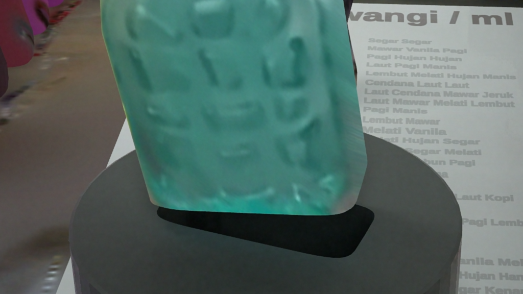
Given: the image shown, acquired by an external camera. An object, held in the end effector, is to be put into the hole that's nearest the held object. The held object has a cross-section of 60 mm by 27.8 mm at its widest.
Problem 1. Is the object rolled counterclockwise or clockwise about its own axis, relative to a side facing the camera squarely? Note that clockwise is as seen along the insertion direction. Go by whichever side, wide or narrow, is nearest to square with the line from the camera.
clockwise
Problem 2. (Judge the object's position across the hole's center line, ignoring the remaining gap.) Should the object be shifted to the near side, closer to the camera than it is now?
No
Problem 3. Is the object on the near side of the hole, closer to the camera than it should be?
Yes
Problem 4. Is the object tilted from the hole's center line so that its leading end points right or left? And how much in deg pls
8 degrees right
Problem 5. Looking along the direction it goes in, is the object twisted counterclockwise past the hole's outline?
Yes.
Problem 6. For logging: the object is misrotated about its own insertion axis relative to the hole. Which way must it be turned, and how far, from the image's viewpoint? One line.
clockwise 8 degrees
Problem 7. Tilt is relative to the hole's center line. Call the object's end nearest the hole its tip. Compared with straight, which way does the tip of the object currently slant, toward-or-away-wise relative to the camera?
Away from the camera
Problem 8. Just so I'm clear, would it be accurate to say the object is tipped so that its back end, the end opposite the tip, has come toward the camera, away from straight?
Yes
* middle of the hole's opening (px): x=265, y=213
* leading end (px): x=259, y=184
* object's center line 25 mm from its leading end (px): x=243, y=113
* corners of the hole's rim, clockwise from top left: x=192, y=169, x=380, y=208, x=347, y=263, x=149, y=217
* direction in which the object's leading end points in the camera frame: [0.17, 0.79, 0.59]
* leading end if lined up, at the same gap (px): x=264, y=179
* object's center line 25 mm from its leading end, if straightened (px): x=257, y=106
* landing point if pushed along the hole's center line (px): x=260, y=218
